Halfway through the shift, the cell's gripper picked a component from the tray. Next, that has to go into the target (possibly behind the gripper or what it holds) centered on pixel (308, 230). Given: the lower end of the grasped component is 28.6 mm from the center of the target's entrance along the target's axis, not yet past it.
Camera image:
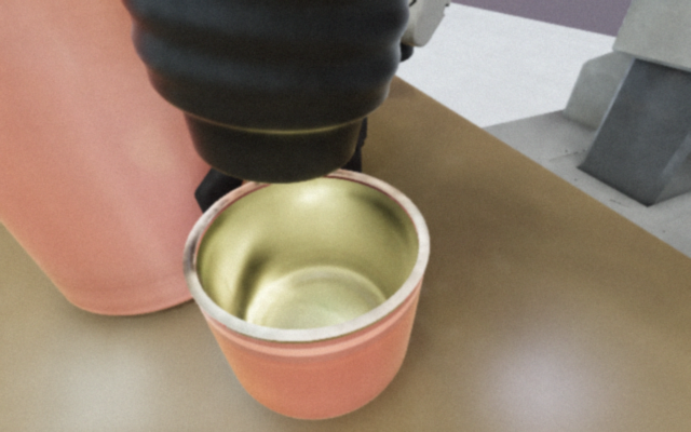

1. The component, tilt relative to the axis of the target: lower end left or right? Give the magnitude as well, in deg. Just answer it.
7° left
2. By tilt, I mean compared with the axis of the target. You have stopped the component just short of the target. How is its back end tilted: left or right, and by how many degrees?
Right, 7°
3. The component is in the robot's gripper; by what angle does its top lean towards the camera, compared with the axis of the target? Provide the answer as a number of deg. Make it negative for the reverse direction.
4
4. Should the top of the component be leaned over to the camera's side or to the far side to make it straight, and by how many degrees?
To the far side, 4 degrees.
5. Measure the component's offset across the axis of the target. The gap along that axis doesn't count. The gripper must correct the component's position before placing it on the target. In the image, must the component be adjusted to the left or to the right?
To the right
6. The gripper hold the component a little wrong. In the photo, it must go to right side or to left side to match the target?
Right side
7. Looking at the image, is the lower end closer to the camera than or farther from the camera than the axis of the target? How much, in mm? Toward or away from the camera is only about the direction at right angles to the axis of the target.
3.0 mm closer
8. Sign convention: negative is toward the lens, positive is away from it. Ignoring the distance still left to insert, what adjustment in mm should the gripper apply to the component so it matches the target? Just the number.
3.0
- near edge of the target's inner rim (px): [324, 326]
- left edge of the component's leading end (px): [193, 139]
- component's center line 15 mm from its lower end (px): [276, 63]
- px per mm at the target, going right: 3.8
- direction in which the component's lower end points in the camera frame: [-0.12, 0.74, 0.67]
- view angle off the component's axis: 60°
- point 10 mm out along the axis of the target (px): [305, 200]
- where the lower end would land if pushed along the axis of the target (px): [293, 240]
